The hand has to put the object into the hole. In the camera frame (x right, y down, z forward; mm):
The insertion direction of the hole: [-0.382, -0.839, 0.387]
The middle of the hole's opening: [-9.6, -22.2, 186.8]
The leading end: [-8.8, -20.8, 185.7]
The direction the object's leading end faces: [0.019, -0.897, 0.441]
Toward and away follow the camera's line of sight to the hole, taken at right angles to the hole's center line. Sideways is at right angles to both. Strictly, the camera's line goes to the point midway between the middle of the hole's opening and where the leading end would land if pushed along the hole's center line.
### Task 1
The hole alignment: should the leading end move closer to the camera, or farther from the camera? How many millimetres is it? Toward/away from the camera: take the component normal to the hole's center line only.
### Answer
Farther, 0.4 mm
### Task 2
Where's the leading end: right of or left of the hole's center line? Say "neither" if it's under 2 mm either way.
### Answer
neither
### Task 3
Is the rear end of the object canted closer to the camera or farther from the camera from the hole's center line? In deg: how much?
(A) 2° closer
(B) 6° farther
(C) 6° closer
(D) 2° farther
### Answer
C
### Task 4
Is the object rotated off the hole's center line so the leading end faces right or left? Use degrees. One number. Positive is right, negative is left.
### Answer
23
